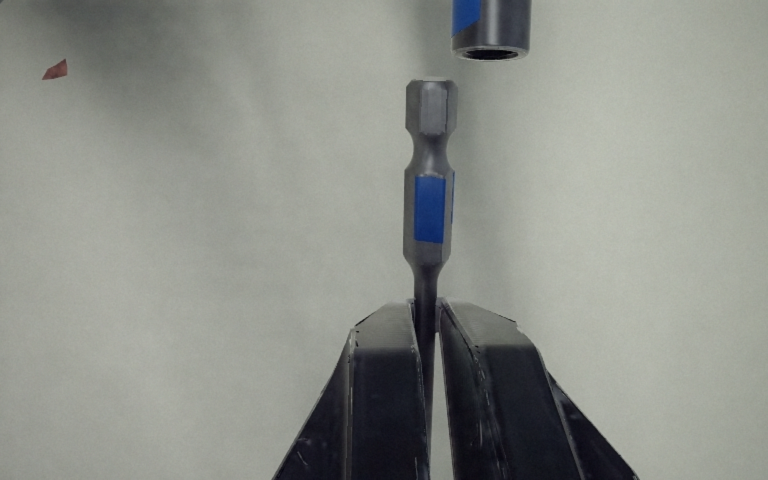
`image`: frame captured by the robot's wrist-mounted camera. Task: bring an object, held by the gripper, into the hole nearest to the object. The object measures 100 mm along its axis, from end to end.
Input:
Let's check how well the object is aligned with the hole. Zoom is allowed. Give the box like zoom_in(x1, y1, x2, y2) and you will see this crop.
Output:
zoom_in(310, 40, 570, 300)
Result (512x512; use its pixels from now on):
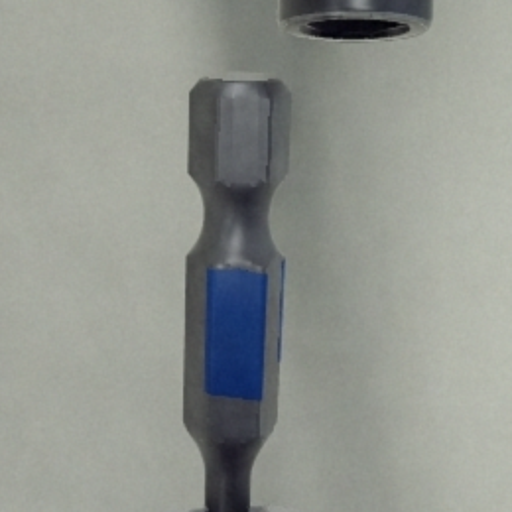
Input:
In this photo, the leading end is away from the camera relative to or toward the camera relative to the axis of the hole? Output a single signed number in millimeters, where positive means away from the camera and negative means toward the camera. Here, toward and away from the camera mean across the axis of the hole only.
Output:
+1.6
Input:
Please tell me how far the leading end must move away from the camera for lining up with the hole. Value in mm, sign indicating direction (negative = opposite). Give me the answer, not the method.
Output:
-1.6
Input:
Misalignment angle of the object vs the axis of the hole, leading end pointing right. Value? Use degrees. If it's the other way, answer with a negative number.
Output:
+1
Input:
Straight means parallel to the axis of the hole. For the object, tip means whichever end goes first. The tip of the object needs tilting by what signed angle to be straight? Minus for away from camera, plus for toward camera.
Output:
-15°
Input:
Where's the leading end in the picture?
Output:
(241, 76)
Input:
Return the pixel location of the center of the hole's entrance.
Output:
(354, 29)
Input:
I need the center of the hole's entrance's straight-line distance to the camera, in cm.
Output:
9.6 cm
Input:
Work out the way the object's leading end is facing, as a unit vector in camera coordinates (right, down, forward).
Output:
[0.01, -0.94, -0.34]
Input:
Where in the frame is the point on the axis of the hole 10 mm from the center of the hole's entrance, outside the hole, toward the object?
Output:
(348, 180)
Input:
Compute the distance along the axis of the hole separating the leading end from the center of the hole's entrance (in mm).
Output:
2.9 mm
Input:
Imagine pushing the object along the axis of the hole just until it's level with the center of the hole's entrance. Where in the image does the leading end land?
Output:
(242, 32)
